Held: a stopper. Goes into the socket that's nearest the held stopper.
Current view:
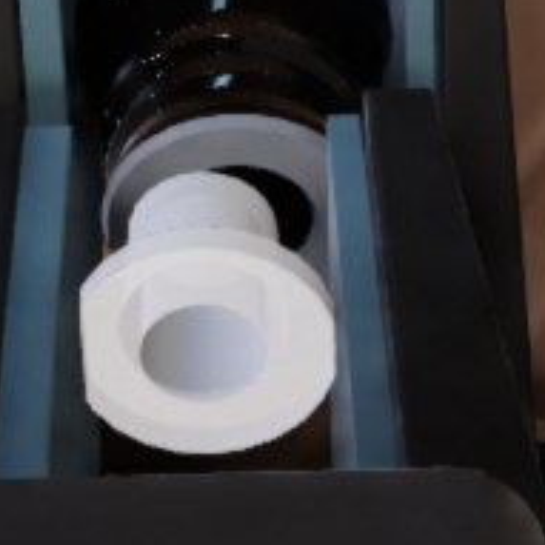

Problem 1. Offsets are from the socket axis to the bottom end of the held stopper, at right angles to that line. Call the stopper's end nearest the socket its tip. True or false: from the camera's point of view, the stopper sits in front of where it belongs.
True
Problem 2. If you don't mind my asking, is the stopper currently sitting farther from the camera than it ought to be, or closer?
closer
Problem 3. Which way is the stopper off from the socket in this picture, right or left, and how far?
Left, 2 mm
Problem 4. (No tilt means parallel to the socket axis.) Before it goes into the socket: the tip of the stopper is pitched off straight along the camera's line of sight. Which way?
Away from the lens
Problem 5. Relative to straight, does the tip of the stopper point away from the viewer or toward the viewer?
away
